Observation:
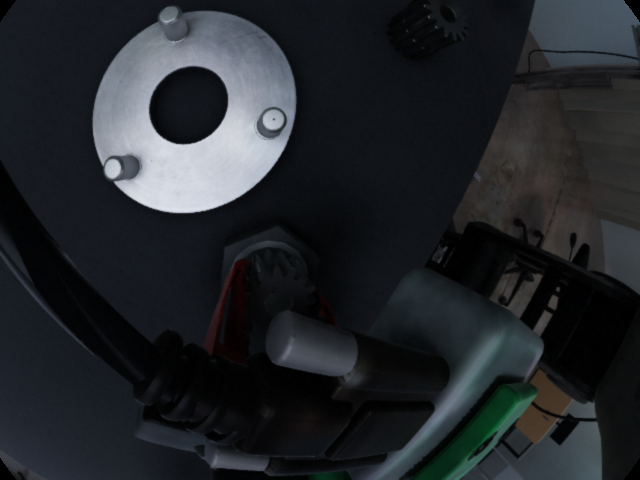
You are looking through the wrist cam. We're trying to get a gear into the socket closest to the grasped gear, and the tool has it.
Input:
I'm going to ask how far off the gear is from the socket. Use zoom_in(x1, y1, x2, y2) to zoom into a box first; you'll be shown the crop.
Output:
zoom_in(210, 200, 350, 340)
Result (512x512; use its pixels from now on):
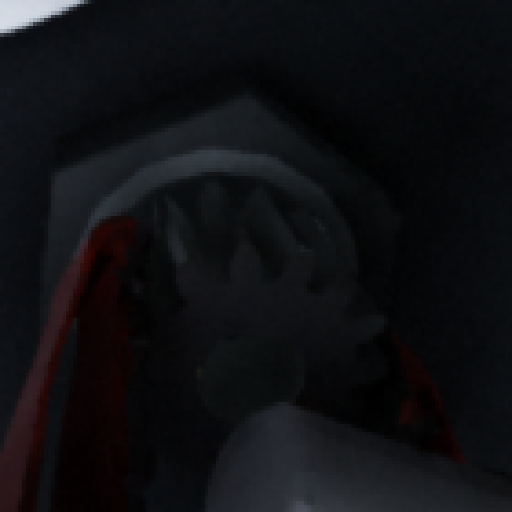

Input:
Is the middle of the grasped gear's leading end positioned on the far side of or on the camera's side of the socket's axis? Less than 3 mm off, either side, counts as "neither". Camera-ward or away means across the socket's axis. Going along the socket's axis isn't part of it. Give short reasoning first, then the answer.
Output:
Leading end at (217, 301), socket at (216, 290)
Gap along the axis ≈ 8.8 mm
Pushed straight in, it lands at (211, 280)
Its miss has a component of 11.6 px towards the camera
Scale that way ≈ 5.22 px/mm
Offset = 11.6 / 5.22 = 2.2 mm
Answer: neither

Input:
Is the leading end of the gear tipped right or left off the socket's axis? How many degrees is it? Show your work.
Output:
Leading end at (217, 301)
20 mm back along its center line: (243, 361)
If it were straight, that would be at (234, 358)
The difference has a component of 7.8 px right
At about 6.75 px/mm, that's 7.8 / 6.75 = 1.2 mm
Its tail end leans asin(1.2 / 20) = 3° that way, so its leading end points left
Answer: Left, 3 deg

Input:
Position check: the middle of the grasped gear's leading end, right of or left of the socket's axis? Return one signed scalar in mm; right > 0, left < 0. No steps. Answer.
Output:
-0.3

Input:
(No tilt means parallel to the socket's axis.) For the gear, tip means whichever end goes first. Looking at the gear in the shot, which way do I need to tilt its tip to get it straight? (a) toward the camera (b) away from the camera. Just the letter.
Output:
b

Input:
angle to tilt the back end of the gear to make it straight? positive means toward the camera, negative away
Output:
+3°

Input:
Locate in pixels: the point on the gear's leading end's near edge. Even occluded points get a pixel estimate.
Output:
(186, 185)

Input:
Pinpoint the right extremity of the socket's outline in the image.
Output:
(335, 257)
